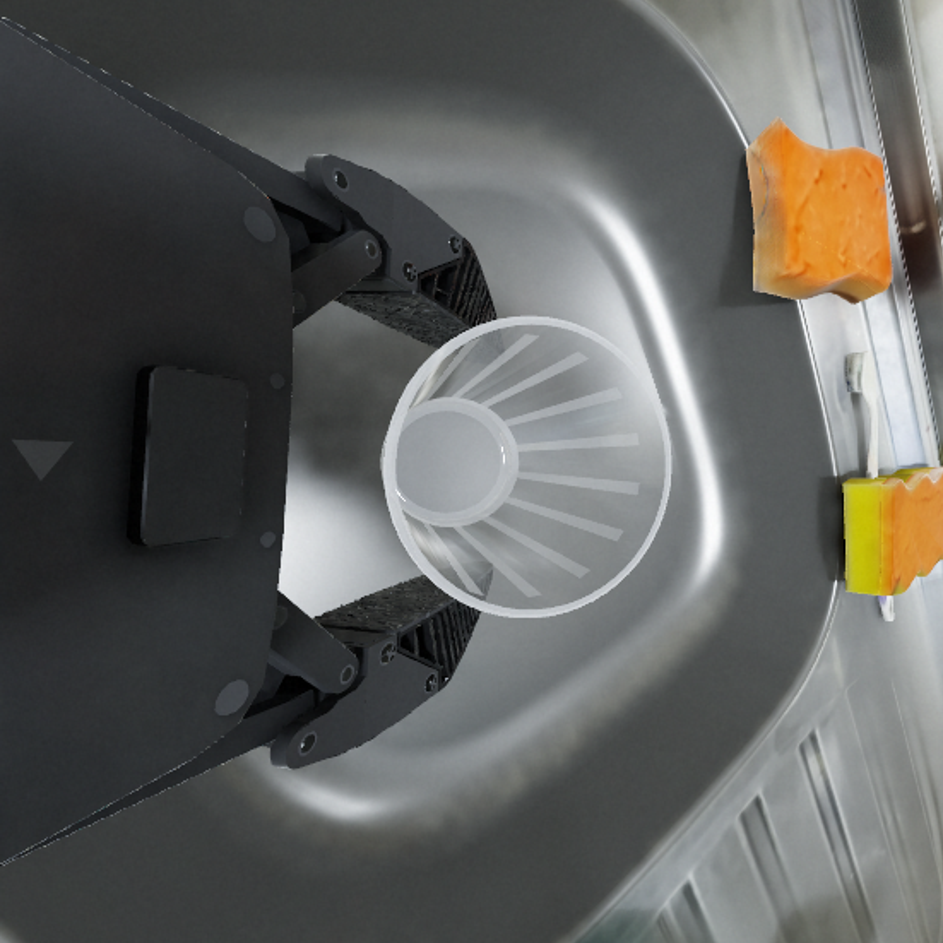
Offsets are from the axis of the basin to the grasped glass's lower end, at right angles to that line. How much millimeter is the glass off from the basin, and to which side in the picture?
23 mm to the left
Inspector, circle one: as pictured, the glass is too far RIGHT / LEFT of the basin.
Left
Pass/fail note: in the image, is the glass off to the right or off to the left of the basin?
Off to the left
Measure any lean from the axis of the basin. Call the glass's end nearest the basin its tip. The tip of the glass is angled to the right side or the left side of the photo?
It is angled to the left side.
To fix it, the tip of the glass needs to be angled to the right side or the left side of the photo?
It needs to be angled to the right side.
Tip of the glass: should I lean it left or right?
Right.
